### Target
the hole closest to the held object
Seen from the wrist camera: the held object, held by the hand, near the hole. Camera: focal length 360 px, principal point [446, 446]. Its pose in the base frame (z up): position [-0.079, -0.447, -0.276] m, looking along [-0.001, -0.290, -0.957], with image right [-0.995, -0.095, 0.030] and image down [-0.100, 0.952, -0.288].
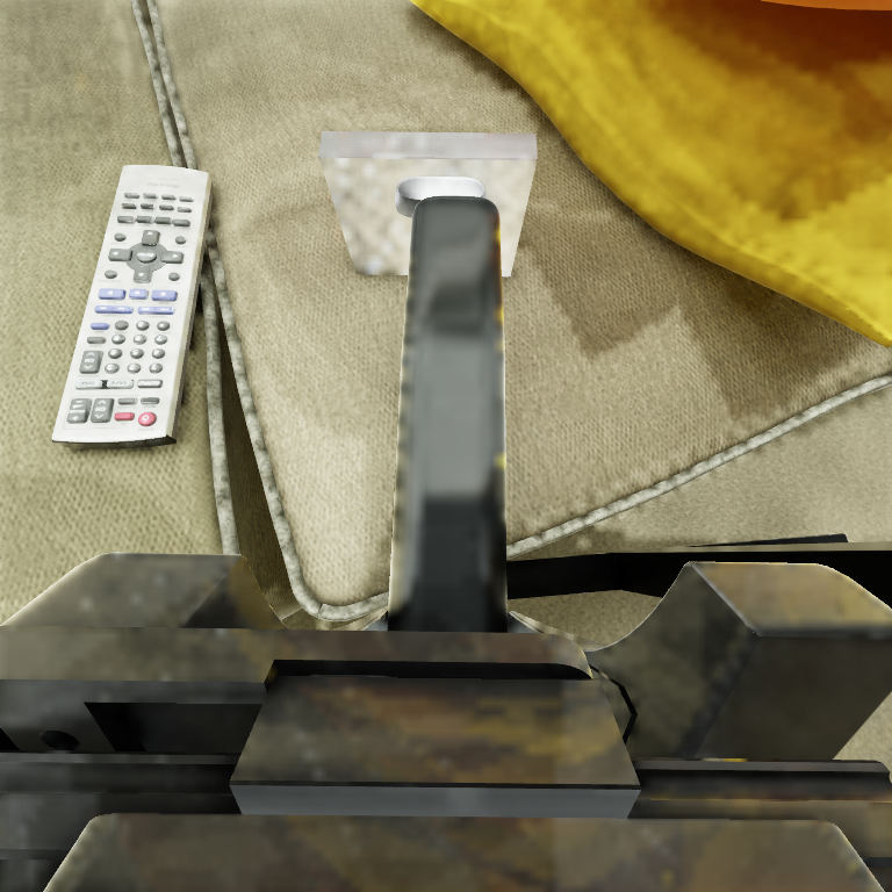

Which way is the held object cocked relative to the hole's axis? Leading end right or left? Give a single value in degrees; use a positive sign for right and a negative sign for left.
0
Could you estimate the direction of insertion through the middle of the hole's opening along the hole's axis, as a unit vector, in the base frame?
[0.08, -1.00, 0.00]
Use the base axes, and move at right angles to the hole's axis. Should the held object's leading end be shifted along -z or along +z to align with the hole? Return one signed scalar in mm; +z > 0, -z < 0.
1.9
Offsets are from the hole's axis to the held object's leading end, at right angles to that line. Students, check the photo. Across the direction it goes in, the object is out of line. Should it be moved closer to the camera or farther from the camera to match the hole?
Closer
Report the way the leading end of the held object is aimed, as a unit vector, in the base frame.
[0.07, -0.99, 0.14]
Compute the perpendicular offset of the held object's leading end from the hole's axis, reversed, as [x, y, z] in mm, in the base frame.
[7.9, 0.6, 1.9]
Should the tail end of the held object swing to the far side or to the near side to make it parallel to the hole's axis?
near side
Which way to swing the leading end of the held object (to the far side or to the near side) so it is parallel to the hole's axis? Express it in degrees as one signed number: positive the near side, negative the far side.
-8
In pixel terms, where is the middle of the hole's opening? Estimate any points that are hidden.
[440, 199]
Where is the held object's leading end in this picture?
[456, 208]
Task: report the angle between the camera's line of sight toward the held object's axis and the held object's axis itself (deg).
48
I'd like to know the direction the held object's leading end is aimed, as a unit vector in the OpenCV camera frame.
[0.02, -0.99, 0.15]
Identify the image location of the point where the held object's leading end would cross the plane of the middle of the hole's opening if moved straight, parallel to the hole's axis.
[456, 203]
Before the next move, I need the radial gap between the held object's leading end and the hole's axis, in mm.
8.1
